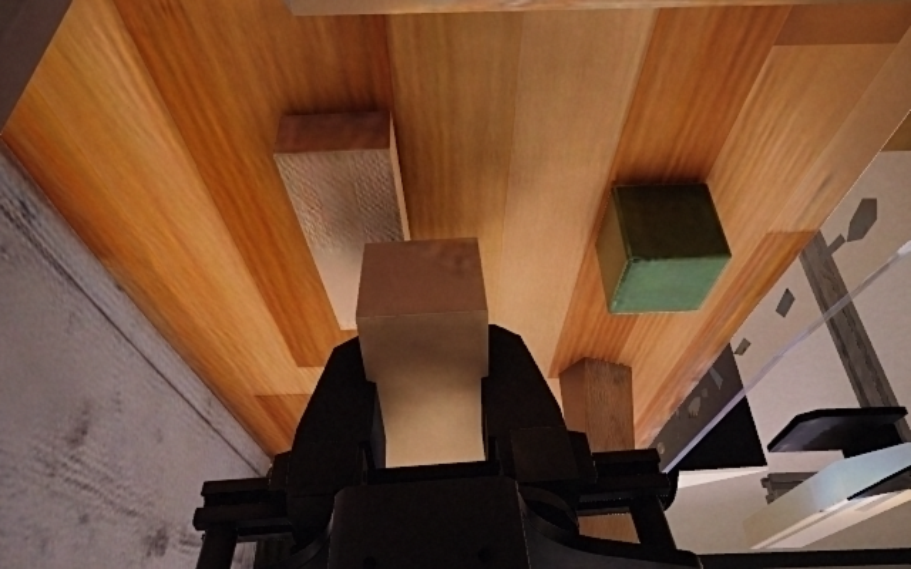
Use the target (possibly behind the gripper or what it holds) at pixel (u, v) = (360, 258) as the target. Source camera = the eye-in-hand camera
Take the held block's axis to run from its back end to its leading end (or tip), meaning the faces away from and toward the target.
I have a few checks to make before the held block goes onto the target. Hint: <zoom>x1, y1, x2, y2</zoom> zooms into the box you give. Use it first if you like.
<zoom>200, 80, 650, 530</zoom>
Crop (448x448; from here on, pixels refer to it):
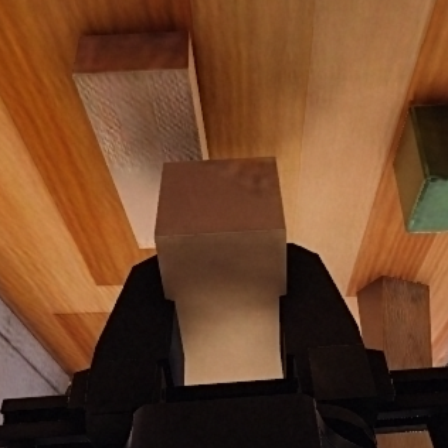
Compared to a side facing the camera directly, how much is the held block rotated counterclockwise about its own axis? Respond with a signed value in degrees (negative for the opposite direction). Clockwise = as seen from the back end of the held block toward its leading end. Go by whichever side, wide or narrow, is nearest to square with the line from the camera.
+3
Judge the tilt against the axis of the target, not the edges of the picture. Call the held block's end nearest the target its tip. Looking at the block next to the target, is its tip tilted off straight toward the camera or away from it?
Its tip is tilted off away from the camera.
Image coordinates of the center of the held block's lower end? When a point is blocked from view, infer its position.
(226, 245)
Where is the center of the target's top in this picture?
(159, 177)
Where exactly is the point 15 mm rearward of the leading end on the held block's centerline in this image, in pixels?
(227, 283)
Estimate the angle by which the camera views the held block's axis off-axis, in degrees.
42
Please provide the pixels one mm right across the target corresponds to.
3.3
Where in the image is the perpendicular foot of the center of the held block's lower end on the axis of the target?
(154, 247)
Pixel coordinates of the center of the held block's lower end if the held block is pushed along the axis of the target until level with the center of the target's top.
(226, 176)
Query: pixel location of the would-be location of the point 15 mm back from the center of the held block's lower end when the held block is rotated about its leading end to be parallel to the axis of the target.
(227, 293)
